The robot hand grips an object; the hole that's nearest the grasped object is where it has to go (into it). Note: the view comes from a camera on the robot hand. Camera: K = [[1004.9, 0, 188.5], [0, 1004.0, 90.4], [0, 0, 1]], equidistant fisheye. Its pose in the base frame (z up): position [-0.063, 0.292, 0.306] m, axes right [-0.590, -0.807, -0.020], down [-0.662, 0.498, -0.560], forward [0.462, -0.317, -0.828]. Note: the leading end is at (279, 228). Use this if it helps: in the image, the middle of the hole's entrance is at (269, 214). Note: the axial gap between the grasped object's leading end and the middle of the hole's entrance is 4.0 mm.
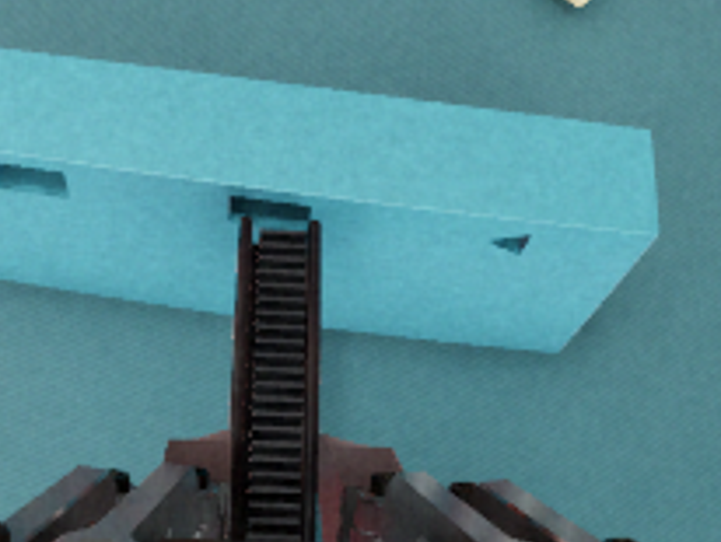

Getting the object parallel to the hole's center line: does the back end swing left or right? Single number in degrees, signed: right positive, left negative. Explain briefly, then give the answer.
Leading end at (279, 228)
50 mm back along its center line: (273, 418)
If it were straight, that would be at (251, 416)
The difference has a component of 21.4 px right
At about 4.28 px/mm, that's 21.4 / 4.28 = 5.0 mm
Its back end leans asin(5.0 / 50) = 6° that way, so its leading end points left
Answer: -6
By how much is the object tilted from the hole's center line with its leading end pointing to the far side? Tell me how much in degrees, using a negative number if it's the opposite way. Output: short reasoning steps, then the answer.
If it were straight, the object would be seen about 64° from end-on
It's seen about 63° from end-on
Its back end leans 64 - 63 = 1° to the near side, so its leading end points to the far side
Answer: +1
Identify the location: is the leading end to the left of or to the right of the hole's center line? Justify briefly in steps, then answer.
Leading end at (279, 228), hole at (269, 214)
Gap along the axis ≈ 4.0 mm
Pushed straight in, it lands at (280, 215)
Its miss has a component of 11.8 px right
Scale that way ≈ 3.89 px/mm
Offset = 11.8 / 3.89 = 3.0 mm
Answer: Right
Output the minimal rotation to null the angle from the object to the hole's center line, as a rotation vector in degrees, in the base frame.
[0, 0, -6]
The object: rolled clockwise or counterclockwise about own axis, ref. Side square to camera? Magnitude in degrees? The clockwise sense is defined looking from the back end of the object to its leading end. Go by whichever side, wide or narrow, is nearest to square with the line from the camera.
4 degrees clockwise
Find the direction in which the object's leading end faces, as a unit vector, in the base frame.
[0.77, -0.64, 0.00]
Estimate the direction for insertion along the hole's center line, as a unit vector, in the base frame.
[0.70, -0.72, 0.00]
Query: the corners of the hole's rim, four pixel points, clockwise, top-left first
(228, 195), (312, 206), (307, 232), (228, 221)
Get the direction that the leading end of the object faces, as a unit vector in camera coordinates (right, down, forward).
[0.07, -0.83, 0.56]
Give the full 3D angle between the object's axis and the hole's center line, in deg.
6
